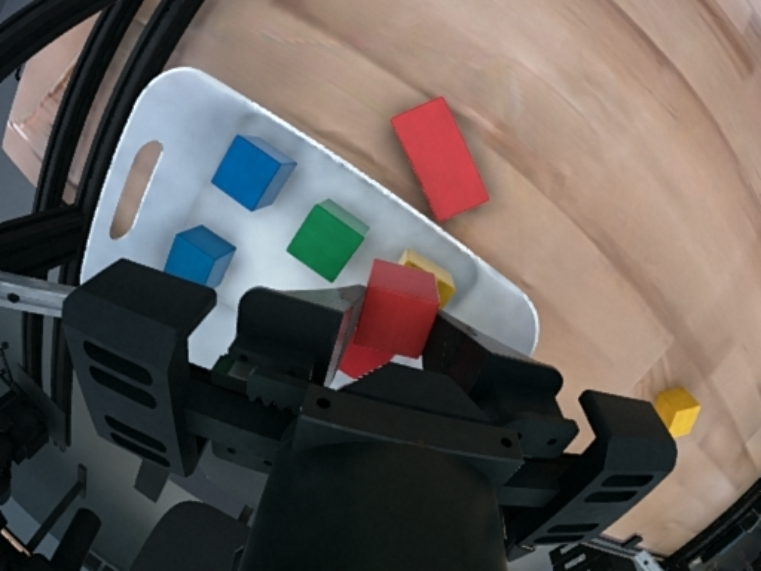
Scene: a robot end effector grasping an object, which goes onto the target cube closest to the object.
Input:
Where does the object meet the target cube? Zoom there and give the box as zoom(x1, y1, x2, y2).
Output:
zoom(280, 170, 480, 370)
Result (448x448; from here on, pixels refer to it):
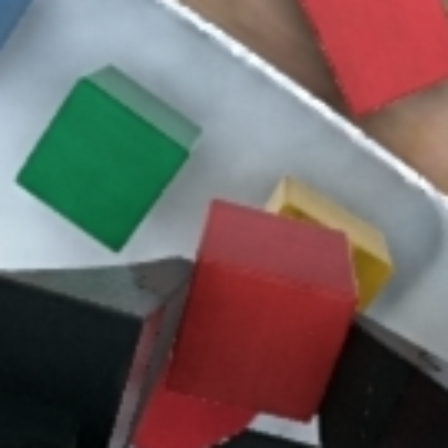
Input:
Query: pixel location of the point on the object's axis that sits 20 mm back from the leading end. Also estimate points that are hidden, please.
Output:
x=259, y=320
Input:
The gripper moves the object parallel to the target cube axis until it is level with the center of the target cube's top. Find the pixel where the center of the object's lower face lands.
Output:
x=263, y=260
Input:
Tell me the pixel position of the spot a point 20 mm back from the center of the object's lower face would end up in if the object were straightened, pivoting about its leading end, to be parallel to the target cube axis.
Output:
x=258, y=310
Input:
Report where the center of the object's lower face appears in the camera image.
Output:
x=262, y=274
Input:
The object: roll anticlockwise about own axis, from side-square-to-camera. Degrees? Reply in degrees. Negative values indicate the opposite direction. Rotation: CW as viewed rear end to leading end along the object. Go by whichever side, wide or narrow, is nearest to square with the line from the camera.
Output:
-12.6
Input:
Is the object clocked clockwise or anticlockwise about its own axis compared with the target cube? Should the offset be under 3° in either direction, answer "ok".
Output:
Anticlockwise
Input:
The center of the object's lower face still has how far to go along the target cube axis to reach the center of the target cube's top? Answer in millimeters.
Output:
9.0 mm
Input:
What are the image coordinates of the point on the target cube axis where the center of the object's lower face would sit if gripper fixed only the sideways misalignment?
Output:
x=306, y=303
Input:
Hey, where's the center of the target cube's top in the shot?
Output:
x=306, y=288
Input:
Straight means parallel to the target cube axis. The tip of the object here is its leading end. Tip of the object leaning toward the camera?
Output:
Yes
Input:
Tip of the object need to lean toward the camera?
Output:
No
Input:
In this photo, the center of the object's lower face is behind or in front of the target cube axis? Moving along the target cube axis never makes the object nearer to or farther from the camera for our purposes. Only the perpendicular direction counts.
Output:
In front
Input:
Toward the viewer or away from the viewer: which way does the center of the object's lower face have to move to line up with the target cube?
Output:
Away
